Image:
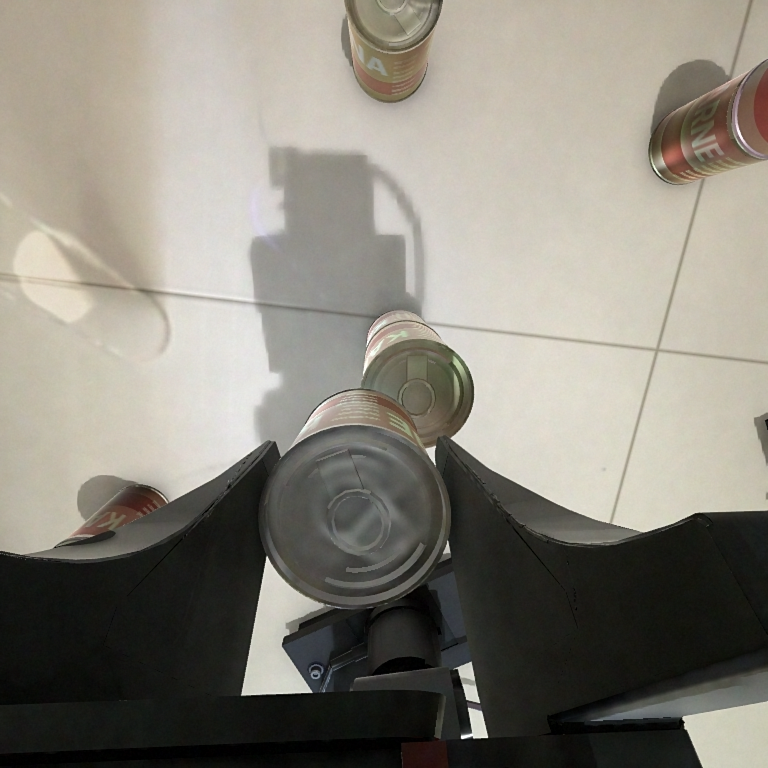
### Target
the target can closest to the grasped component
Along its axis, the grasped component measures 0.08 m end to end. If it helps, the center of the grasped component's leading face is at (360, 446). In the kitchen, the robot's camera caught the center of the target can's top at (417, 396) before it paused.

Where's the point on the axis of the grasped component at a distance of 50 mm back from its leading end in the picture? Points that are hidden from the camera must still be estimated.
(356, 482)

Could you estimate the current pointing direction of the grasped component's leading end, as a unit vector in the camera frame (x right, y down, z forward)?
[-0.03, -0.12, 0.99]

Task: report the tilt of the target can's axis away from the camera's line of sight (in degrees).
17 degrees

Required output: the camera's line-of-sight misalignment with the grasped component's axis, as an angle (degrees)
15 degrees

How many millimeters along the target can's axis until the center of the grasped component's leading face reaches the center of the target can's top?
9.8 mm

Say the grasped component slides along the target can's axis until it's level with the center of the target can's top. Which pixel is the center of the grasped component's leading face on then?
(360, 438)

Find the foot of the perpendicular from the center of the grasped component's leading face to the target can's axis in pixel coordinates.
(419, 402)

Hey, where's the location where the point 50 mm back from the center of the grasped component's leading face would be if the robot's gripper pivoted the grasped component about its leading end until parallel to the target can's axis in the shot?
(355, 500)

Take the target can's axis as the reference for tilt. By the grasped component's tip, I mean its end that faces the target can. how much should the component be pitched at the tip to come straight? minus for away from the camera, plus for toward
+7°

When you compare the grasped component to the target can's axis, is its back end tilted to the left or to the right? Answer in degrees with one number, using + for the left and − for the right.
-1

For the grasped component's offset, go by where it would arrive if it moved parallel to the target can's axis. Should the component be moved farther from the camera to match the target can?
No
